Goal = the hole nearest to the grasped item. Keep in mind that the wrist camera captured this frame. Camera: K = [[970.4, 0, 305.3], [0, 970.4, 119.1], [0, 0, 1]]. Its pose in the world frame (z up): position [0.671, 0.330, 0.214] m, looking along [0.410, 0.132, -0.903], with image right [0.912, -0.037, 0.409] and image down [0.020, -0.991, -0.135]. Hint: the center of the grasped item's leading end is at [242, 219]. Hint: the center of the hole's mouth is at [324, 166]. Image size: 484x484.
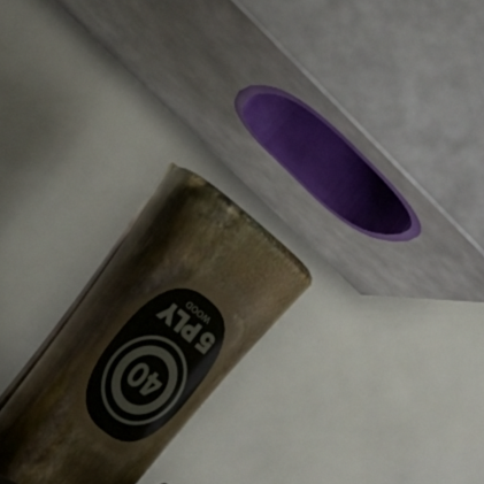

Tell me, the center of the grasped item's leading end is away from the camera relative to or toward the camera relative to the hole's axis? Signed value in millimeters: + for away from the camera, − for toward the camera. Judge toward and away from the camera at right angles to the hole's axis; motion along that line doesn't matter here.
-5
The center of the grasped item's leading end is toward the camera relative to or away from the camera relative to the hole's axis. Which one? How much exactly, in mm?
Toward, 5 mm
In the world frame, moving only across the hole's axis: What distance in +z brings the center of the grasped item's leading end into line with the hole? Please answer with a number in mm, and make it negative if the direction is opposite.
-4
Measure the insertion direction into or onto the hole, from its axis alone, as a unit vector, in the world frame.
[0.68, 0.73, 0.00]
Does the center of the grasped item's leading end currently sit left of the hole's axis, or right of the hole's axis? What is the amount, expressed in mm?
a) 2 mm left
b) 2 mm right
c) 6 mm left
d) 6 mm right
c
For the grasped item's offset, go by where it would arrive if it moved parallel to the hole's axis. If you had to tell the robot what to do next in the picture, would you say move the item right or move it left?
I'd say move it right.
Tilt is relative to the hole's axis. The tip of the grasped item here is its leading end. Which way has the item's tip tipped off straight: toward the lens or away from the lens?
Toward the lens, by 6°.
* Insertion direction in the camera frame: [0.59, -0.71, 0.38]
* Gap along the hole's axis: 20 mm
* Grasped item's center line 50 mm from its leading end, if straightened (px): [51, 451]
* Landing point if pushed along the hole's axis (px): [308, 140]
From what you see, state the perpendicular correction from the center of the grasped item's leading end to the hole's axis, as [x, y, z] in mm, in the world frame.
[5.0, -4.6, -3.7]
